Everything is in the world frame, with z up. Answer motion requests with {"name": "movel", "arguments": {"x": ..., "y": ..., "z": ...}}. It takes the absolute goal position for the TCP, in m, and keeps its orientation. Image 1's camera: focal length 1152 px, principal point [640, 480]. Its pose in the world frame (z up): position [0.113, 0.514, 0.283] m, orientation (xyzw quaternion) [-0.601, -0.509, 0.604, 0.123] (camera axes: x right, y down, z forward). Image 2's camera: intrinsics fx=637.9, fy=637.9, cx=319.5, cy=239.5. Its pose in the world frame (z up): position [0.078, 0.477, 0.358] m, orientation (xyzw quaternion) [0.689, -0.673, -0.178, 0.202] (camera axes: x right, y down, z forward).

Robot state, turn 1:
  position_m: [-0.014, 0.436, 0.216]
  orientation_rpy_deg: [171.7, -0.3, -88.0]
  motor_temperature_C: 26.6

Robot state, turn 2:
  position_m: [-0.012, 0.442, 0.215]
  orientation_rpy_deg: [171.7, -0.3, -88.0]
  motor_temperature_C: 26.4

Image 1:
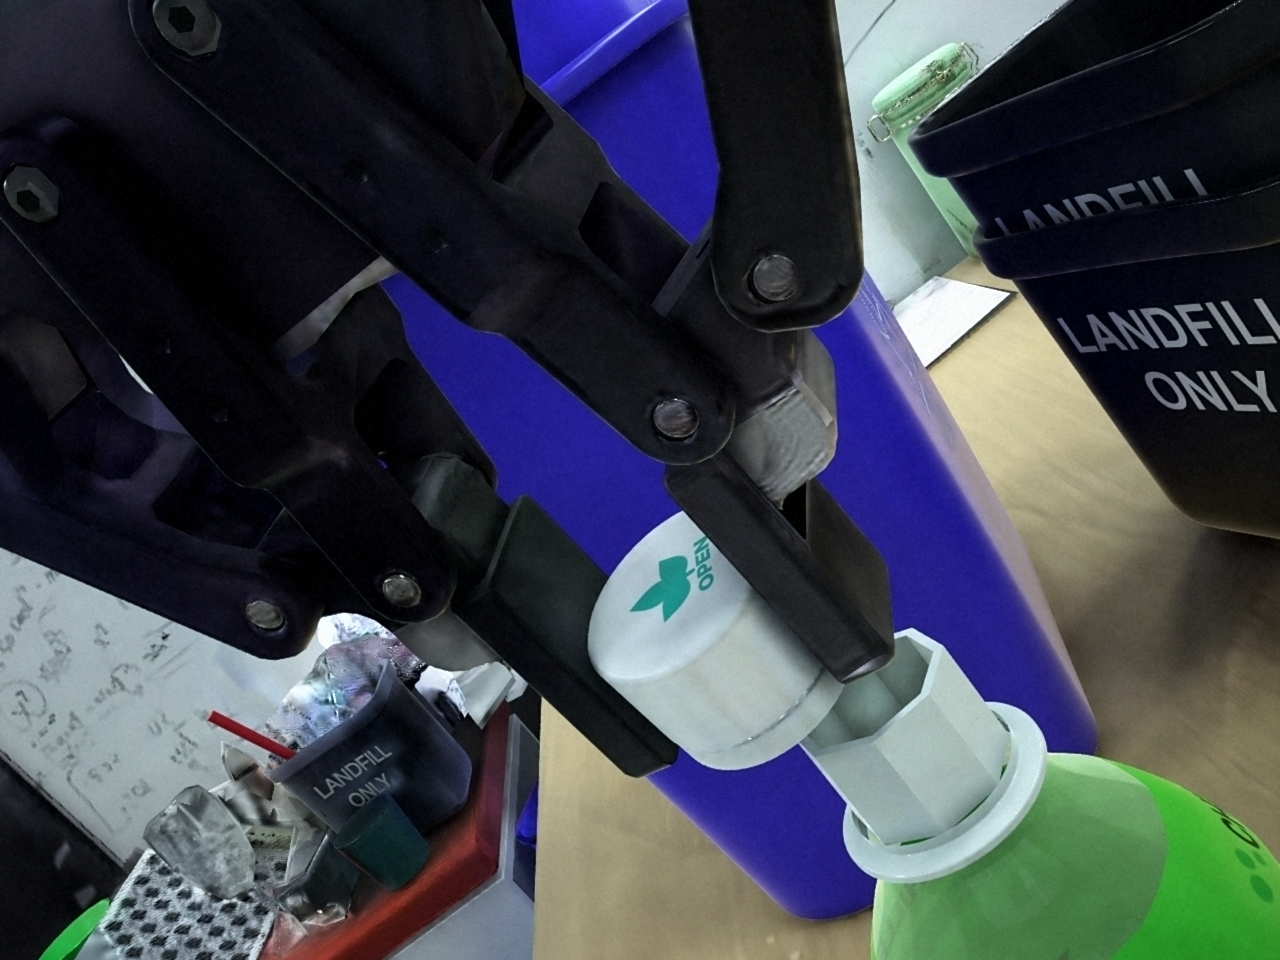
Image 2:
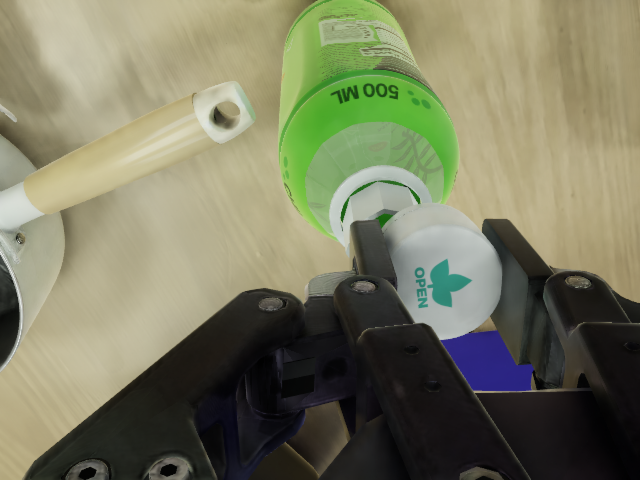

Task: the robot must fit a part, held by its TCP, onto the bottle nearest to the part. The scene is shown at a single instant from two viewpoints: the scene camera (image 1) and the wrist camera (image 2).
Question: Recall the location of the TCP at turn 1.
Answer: [-0.014, 0.436, 0.216]

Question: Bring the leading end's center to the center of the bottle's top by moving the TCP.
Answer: {"name": "movel", "arguments": {"x": -0.016, "y": 0.451, "z": 0.204}}
